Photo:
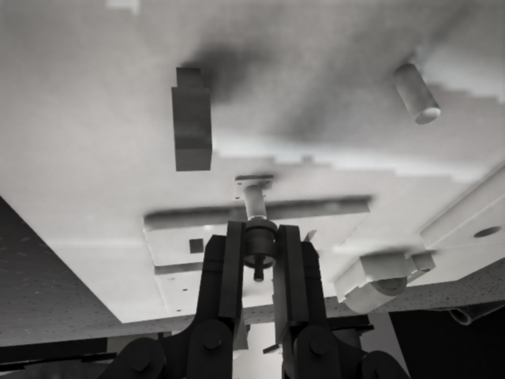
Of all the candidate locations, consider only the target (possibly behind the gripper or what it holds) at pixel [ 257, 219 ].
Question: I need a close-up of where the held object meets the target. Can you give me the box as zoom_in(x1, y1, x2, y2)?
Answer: zoom_in(170, 160, 320, 310)
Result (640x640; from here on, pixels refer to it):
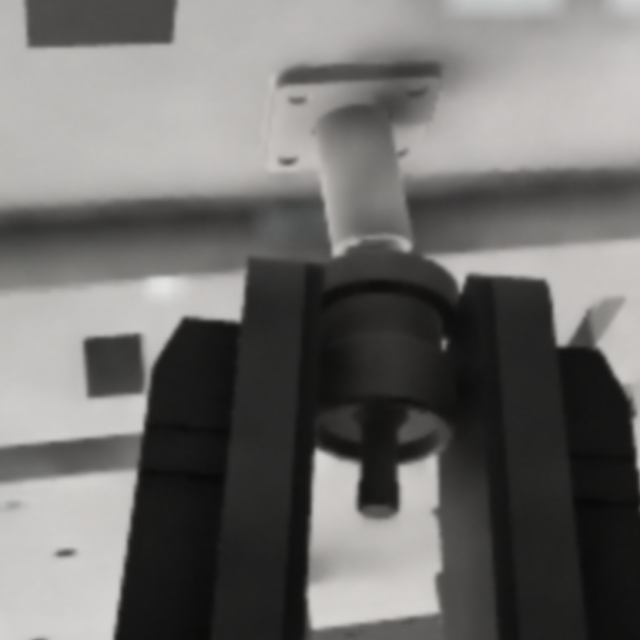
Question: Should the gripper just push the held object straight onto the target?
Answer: No. Swing the held object's rear end 9.5 deg to the right and 7.5 deg further from the camera, pivoting on its leading end. Move the held object 7 mm further from the camera. Then push it straight on.
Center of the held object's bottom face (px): (381, 288)
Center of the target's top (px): (373, 252)
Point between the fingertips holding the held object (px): (383, 389)
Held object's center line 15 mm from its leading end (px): (379, 435)
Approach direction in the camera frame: [-0.15, -0.85, 0.51]
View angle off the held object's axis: 58.9 deg
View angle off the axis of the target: 64.4 deg
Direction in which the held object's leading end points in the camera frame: [0.03, -0.79, 0.61]
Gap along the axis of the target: 7 mm
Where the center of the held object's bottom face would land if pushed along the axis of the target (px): (369, 221)
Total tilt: 12.1 deg
